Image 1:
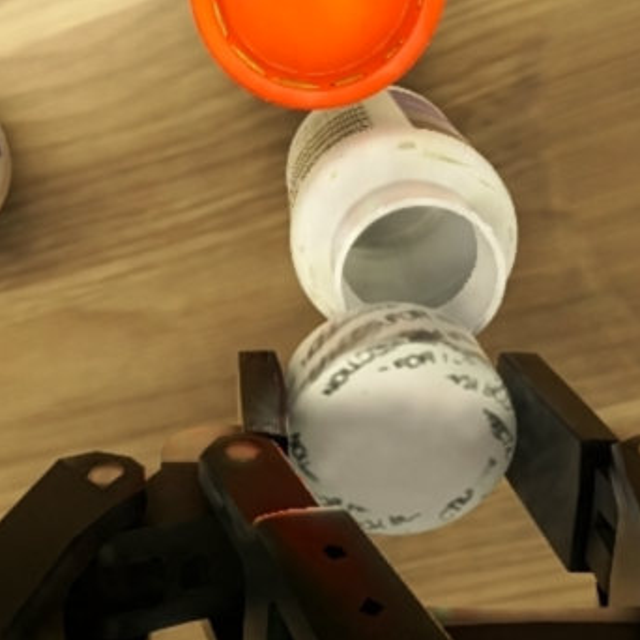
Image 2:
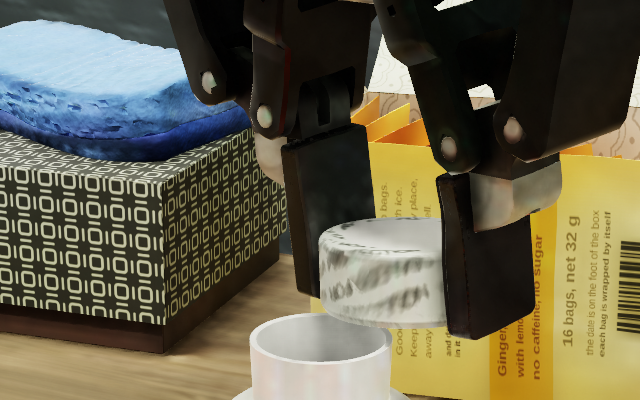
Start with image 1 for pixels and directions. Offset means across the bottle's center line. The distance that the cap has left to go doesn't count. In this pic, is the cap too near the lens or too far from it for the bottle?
Too far
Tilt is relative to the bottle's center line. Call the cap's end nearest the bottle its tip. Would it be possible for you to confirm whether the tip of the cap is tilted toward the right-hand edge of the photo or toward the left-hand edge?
It is tilted toward the left-hand edge.
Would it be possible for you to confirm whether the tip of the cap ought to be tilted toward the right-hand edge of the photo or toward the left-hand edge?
It ought to be tilted toward the right-hand edge.
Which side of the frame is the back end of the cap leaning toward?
Right
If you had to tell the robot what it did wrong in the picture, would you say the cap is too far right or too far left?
I'd say it's too far left.
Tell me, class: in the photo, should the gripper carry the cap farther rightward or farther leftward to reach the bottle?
It should carry it farther rightward.
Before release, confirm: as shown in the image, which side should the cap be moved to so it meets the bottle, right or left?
Right
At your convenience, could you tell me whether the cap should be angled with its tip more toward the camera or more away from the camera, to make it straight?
Away
